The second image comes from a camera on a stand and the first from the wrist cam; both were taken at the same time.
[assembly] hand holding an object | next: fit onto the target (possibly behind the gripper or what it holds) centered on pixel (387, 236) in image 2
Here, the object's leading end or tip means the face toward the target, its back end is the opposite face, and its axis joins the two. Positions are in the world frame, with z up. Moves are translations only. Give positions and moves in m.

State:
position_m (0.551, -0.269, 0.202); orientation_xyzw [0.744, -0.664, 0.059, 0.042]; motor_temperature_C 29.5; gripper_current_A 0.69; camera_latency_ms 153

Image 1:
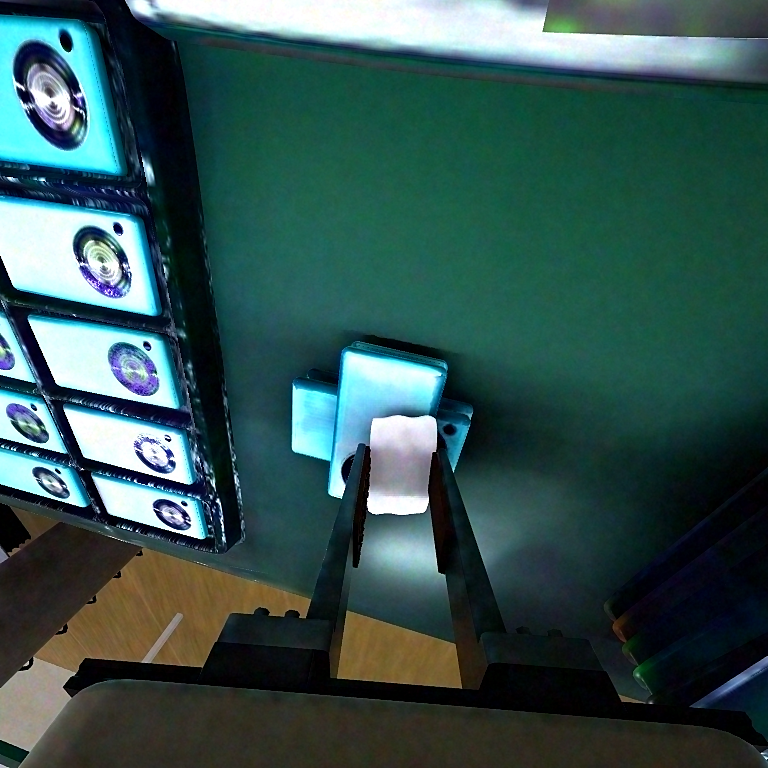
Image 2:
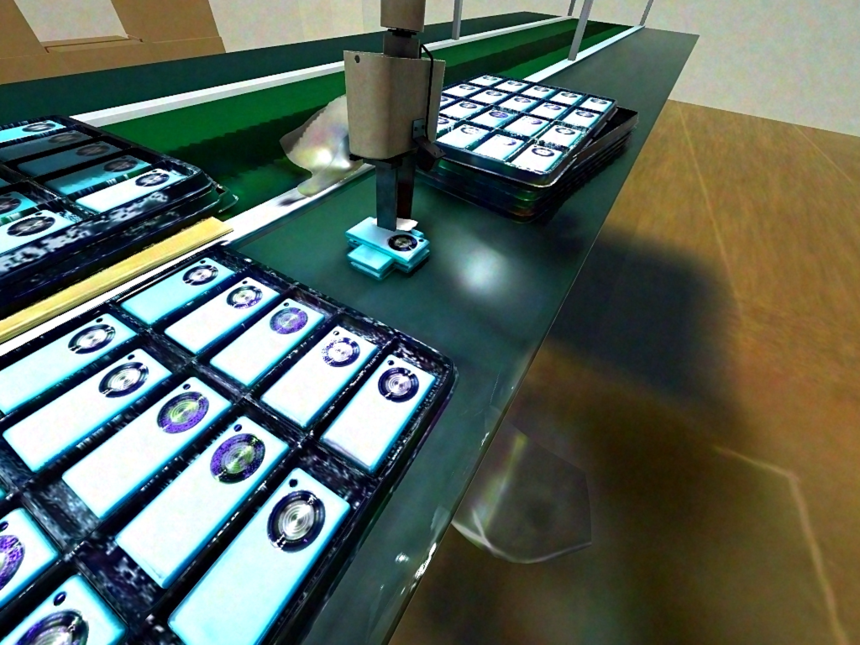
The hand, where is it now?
(0.551, -0.269, 0.202)

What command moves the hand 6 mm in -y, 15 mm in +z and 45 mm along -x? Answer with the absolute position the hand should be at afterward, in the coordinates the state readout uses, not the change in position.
(0.506, -0.275, 0.217)
